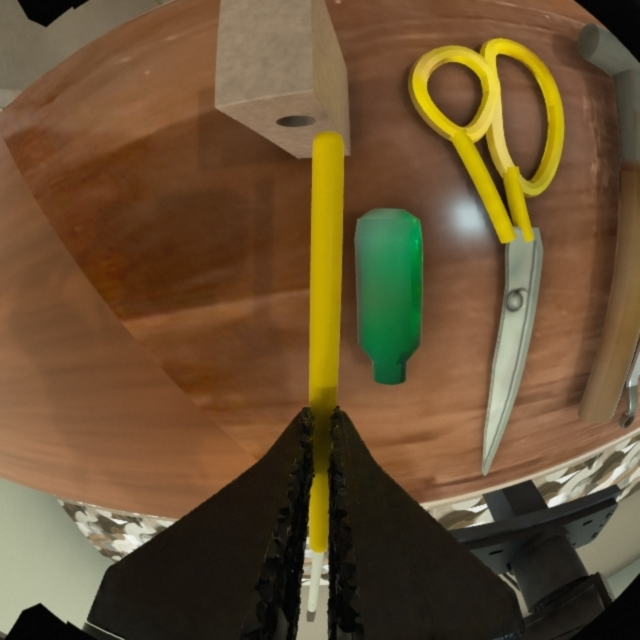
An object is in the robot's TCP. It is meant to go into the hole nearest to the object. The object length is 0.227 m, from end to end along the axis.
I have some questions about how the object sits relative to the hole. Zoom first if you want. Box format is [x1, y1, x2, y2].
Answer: [250, 90, 420, 260]
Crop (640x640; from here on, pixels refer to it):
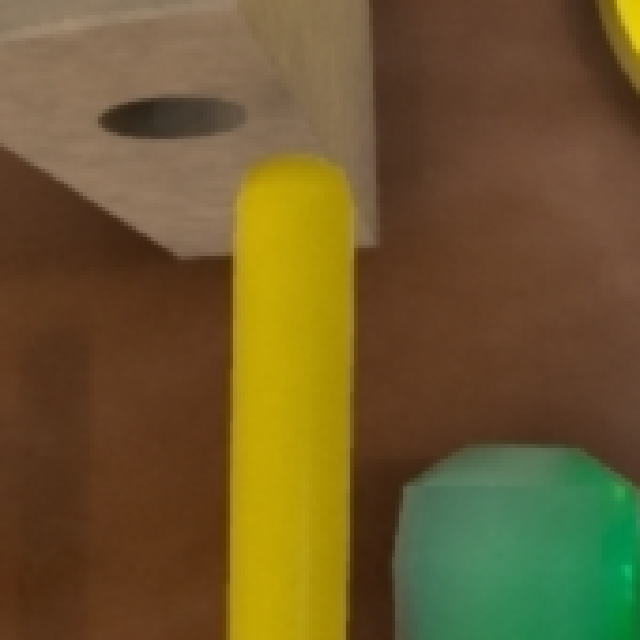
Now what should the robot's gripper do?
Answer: Swing the object's rear end 3 degrees to the right and 4 degrees away from the viewer, pivoting on its leading end. Move the object 9 mm to the left and 7 mm away from the viewer. Then guide it straight in.
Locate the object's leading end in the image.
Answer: [296, 163]
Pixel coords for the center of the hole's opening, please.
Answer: [173, 118]
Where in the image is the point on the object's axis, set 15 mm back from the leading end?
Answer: [290, 368]
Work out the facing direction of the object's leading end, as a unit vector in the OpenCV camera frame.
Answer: [0.03, -0.97, -0.24]
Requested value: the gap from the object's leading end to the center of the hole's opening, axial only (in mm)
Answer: 6
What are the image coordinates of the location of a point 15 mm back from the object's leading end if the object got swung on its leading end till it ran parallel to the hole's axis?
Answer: [302, 371]
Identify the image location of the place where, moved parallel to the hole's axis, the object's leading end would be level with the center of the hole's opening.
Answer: [293, 87]
